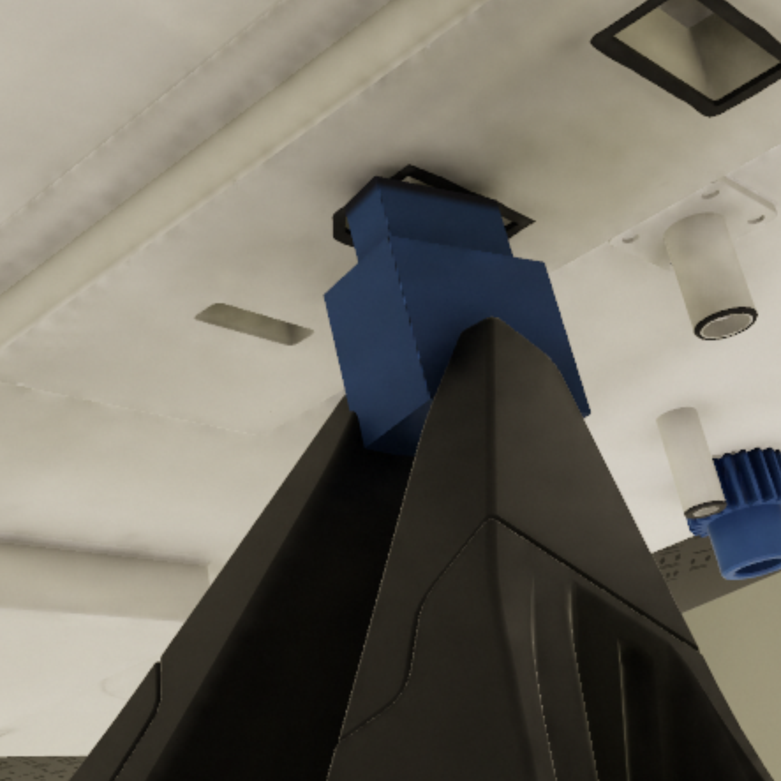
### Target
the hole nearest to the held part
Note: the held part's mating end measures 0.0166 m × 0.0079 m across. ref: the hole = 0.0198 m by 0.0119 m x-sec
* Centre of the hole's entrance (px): (426, 225)
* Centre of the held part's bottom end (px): (416, 208)
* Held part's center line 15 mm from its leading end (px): (449, 330)
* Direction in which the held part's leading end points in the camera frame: [-0.22, -0.87, 0.44]
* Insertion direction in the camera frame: [-0.19, -0.88, 0.43]
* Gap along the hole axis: 0.20 cm
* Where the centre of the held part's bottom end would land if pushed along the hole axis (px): (412, 192)
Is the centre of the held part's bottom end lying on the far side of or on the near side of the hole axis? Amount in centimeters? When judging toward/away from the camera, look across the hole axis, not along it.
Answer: Near side, 0.79 cm
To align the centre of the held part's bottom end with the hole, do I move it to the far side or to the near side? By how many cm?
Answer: Far side, 0.79 cm
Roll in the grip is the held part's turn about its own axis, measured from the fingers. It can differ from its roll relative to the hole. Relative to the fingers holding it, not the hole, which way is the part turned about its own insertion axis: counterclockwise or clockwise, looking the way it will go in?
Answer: Counterclockwise
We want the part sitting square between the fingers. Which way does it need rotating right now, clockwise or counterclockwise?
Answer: It needs rotating clockwise, by 13.0°.
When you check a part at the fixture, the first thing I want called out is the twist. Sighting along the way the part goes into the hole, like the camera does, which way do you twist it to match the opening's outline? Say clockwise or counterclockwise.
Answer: clockwise
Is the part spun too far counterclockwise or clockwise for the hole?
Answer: Counterclockwise
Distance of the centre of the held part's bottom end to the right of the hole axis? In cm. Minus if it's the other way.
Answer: -0.06
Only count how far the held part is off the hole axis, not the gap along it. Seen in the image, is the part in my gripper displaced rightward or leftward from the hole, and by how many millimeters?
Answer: Leftward, 0.6 mm
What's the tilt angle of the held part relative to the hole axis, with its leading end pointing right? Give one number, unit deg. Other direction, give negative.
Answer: -1.4
